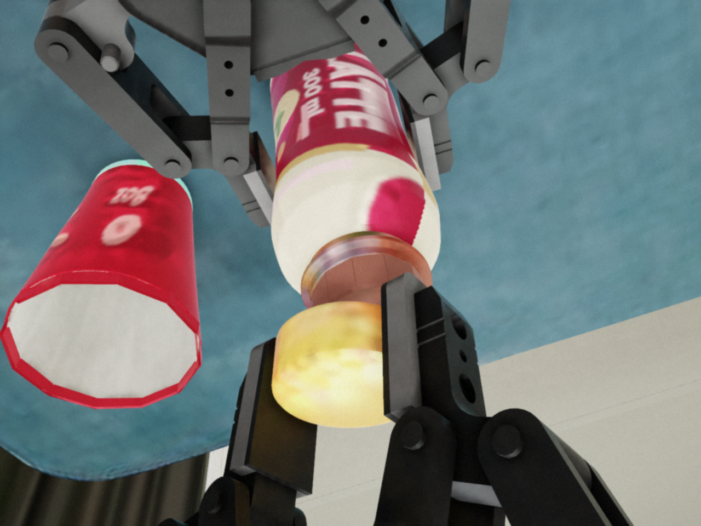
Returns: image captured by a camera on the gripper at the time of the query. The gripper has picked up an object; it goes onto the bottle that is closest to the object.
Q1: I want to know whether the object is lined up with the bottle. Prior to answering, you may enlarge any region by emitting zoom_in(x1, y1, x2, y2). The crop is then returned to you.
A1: zoom_in(250, 200, 540, 490)
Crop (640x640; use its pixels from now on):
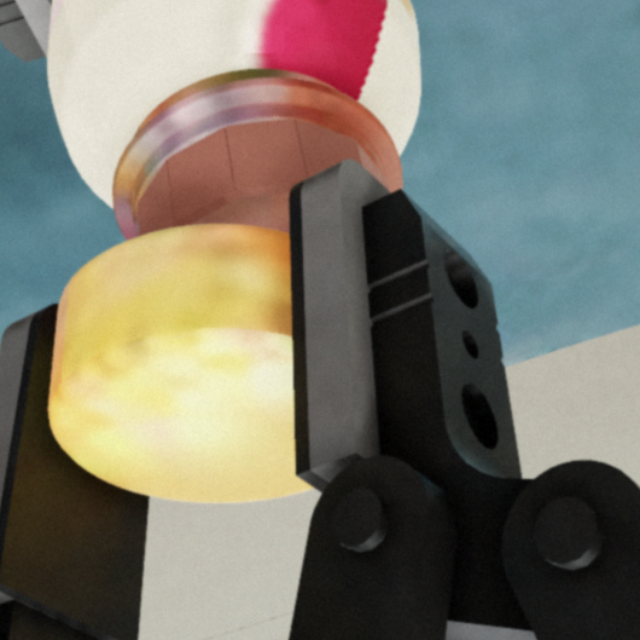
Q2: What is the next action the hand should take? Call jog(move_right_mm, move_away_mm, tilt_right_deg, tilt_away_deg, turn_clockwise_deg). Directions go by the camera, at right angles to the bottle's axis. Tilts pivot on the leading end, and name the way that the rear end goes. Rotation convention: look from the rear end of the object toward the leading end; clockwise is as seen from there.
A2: jog(7.4, 1.5, 8, -7, 0)
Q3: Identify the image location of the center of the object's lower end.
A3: [219, 313]
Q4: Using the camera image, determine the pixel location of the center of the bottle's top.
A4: [275, 282]
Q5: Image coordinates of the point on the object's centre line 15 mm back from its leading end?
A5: [216, 423]
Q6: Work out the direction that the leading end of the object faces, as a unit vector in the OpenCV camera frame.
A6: [0.02, -0.73, 0.68]
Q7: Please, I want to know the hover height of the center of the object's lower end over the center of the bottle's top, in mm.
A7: 4.9 mm
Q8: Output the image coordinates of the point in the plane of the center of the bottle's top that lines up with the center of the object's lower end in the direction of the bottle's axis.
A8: [215, 284]
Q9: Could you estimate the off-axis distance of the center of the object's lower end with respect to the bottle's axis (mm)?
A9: 7.5 mm
